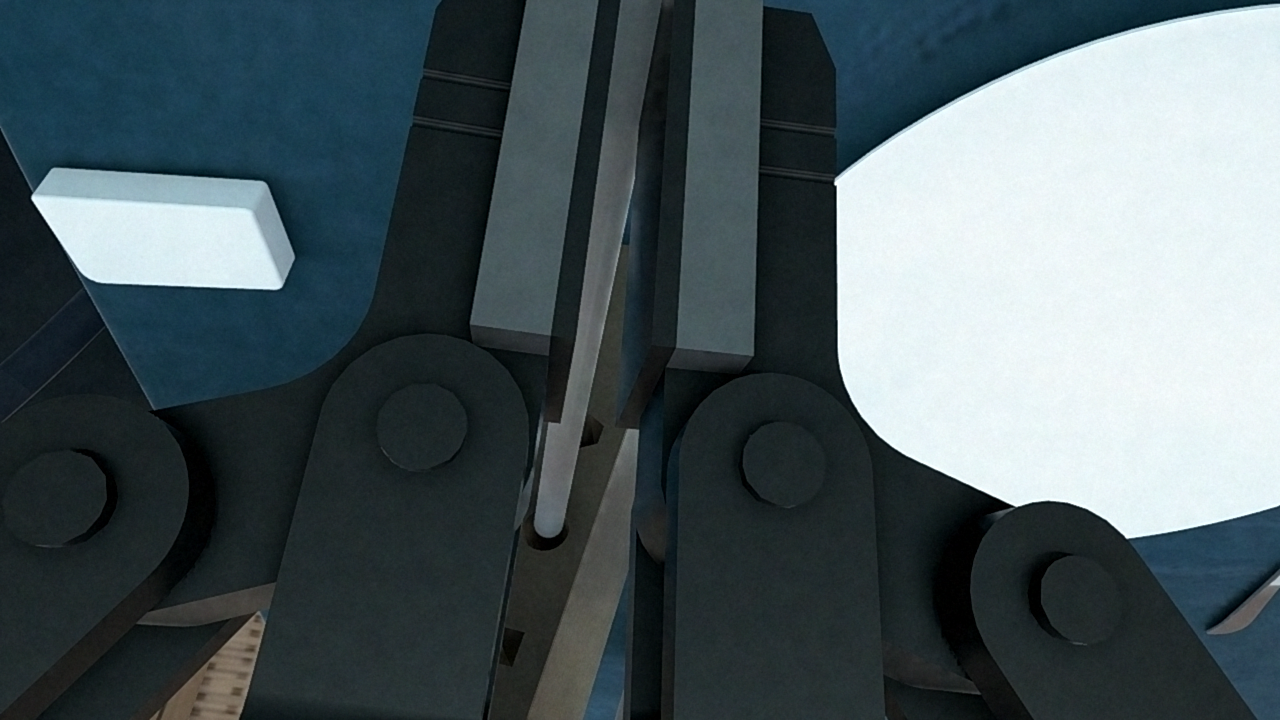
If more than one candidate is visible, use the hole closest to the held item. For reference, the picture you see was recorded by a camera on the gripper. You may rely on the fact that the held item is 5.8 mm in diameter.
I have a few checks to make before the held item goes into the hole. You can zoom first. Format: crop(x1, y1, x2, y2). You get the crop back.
crop(450, 430, 620, 600)
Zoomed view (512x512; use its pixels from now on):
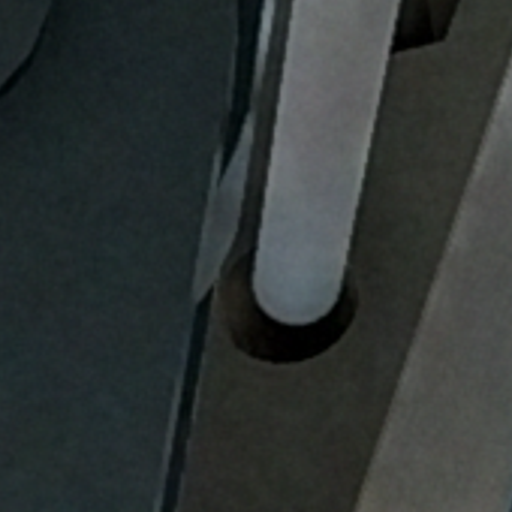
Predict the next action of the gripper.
Tilt the held item's tail end 9 deg left and 9 deg away from the camera, pivoting on its leading end. Then guide it straight in.
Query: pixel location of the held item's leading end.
(296, 287)
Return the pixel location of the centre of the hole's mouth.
(288, 298)
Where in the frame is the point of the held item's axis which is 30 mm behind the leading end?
(329, 97)
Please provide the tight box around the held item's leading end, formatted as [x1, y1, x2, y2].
[253, 247, 338, 328]
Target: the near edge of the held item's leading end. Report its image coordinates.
(305, 327)
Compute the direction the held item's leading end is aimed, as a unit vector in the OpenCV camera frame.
[-0.15, 0.53, 0.83]
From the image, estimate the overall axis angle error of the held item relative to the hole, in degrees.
13 deg
